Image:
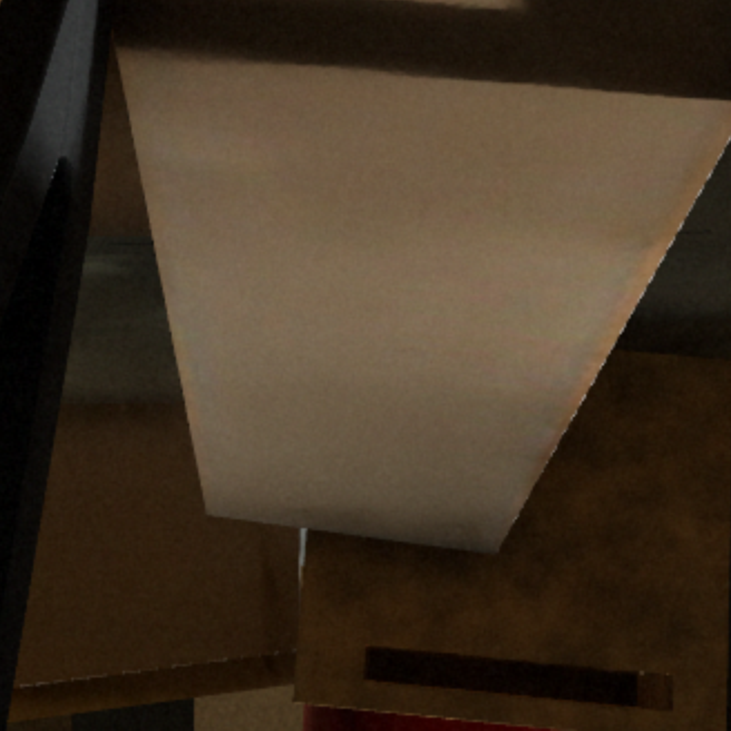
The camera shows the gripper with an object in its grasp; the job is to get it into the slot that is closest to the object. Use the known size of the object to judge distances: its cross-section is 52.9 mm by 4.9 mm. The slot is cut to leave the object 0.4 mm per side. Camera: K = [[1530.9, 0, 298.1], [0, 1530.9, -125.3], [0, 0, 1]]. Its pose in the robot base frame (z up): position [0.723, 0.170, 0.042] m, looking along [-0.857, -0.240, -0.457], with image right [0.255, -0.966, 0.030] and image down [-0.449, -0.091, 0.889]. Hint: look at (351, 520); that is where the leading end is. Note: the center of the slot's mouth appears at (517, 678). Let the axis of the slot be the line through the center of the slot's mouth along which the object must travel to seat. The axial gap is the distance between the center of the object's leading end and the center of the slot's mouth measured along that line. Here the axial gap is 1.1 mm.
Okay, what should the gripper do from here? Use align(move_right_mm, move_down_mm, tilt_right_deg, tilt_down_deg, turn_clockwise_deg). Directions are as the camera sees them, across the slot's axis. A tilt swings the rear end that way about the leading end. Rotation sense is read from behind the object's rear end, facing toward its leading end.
align(28.7, 25.4, -1, 6, -2)

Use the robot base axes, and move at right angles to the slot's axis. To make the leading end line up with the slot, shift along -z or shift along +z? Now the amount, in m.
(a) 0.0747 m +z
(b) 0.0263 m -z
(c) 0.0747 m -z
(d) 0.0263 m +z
d

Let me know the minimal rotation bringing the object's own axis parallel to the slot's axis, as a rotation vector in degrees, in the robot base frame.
[2, -6, 1]

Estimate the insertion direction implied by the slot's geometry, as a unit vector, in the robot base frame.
[-0.96, -0.27, 0.00]

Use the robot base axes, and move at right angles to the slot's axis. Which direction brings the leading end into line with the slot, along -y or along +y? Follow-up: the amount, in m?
0.0269 m -y

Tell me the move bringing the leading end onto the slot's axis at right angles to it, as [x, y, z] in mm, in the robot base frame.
[7.5, -26.9, 26.3]
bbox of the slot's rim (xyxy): [363, 645, 673, 712]
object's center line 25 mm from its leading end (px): (355, 492)
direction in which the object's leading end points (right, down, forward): [0.00, 0.55, 0.84]
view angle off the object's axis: 10°
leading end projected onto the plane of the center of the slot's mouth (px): (351, 521)
